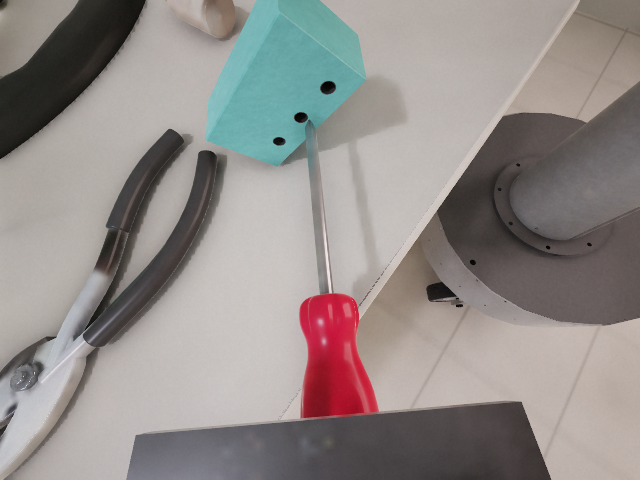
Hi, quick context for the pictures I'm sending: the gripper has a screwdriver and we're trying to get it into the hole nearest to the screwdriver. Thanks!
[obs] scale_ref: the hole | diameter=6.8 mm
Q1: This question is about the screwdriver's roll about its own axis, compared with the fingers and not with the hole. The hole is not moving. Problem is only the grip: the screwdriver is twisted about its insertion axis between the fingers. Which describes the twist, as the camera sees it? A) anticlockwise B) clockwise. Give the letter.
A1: A
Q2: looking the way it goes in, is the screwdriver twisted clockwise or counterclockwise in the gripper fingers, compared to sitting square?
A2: counterclockwise
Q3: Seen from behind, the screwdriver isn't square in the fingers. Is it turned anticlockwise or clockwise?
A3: anticlockwise
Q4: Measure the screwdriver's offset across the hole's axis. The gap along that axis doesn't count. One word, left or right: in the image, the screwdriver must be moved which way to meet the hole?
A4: left
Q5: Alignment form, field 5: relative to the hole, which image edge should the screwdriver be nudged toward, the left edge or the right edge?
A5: Left edge
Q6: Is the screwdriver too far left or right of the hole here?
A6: right
